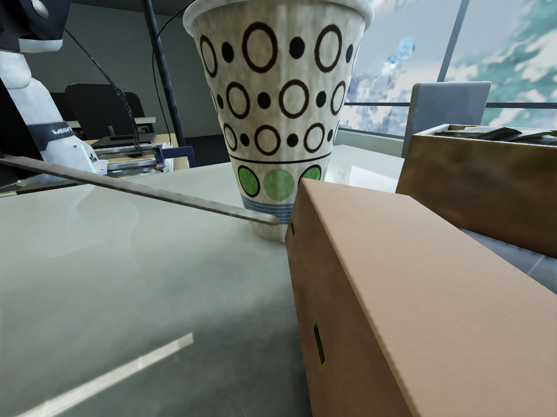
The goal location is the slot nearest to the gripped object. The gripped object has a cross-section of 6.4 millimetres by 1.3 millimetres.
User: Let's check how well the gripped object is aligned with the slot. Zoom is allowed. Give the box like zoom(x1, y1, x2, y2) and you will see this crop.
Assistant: zoom(170, 140, 320, 290)
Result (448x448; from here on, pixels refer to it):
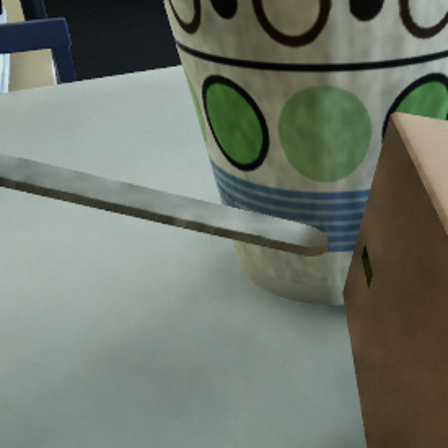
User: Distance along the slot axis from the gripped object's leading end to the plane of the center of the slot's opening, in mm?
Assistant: 6.3 mm
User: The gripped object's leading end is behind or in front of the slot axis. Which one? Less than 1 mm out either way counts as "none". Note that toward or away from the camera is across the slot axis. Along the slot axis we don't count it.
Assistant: in front
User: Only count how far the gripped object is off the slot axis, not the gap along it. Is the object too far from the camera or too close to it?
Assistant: Too close to the camera, by 4.5 mm.
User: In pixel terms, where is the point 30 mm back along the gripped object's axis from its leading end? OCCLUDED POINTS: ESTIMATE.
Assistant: (79, 187)
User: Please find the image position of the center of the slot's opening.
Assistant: (366, 265)
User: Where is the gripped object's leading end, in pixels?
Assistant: (327, 244)
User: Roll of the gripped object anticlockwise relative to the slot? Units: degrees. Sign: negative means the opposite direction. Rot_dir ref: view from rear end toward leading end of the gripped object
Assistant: 5
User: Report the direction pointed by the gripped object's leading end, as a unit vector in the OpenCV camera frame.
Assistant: [0.96, 0.23, 0.13]
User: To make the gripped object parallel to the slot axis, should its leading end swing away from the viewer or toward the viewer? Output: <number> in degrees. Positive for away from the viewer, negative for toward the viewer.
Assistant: 1
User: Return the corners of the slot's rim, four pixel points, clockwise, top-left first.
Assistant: (365, 242), (372, 275), (368, 289), (361, 256)
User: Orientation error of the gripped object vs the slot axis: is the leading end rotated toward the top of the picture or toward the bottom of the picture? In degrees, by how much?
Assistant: down, 6 deg
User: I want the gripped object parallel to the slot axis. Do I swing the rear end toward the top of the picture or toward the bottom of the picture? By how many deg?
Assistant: down, 6 deg
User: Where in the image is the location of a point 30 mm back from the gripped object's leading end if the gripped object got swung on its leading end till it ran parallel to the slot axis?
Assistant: (73, 211)
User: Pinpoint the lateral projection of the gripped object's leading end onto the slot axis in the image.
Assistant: (319, 259)
